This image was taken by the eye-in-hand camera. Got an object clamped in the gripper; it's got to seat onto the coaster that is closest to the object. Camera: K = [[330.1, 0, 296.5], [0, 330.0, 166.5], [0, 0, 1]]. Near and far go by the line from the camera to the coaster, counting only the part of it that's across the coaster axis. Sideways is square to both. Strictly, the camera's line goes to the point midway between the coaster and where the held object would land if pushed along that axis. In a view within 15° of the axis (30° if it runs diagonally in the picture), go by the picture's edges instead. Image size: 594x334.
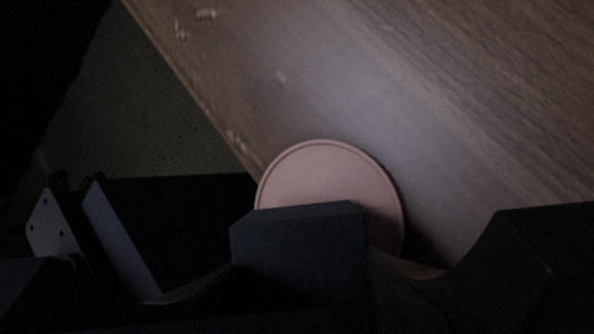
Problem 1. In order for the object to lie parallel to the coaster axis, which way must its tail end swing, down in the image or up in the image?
Up
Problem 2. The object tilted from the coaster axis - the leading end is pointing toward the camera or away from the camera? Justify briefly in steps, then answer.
Leading end at [305, 252]
50 mm back along its center line: [303, 284]
If it were straight, that would be at [249, 281]
The difference has a component of 41.0 px toward the camera
At about 2.0 px/mm, that's 41.0 / 2.0 = 20.5 mm
Its tail end leans asin(20.5 / 50) = 24° that way, so its leading end points away from the camera
Final answer: Away
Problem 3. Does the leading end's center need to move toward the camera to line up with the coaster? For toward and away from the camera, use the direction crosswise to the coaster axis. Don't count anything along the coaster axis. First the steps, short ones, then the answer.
Leading end at [305, 252], coaster at [320, 220]
Gap along the axis ≈ 16.0 mm
Pushed straight on, it lands at [317, 245]
Its miss has a component of 12.5 px away from the camera
Scale that way ≈ 1.51 px/mm
Offset = 12.5 / 1.51 = 8.3 mm
Final answer: Yes
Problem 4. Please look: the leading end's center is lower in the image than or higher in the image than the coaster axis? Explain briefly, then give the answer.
Leading end at [305, 252], coaster at [320, 220]
Gap along the axis ≈ 16.0 mm
Pushed straight on, it lands at [317, 245]
Its miss has a component of 22.0 px down in the image
Scale that way ≈ 1.75 px/mm
Offset = 22.0 / 1.75 = 12.6 mm
Final answer: Lower
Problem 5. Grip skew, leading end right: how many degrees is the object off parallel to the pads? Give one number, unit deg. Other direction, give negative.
+1
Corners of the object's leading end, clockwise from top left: [251, 209], [349, 199], [360, 294], [262, 304]
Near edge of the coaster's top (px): [389, 187]
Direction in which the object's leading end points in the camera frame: [0.04, 0.00, 1.00]
